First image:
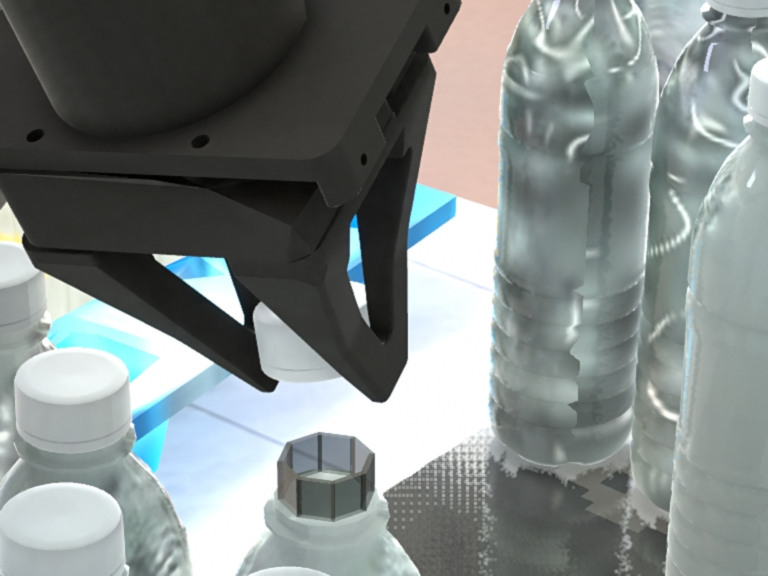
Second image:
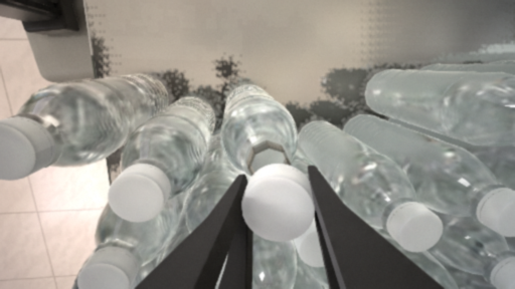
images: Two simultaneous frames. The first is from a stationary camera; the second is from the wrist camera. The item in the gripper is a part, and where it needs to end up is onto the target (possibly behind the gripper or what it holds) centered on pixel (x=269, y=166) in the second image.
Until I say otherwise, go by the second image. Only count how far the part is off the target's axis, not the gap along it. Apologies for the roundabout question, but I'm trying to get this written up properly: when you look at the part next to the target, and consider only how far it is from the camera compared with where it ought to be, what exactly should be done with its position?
Move it closer to the camera
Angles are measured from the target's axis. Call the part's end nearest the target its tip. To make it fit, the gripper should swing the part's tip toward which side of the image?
Left
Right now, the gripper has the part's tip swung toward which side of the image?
Right
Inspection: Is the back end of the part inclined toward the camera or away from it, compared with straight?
The back end is inclined 5.5° toward the camera.
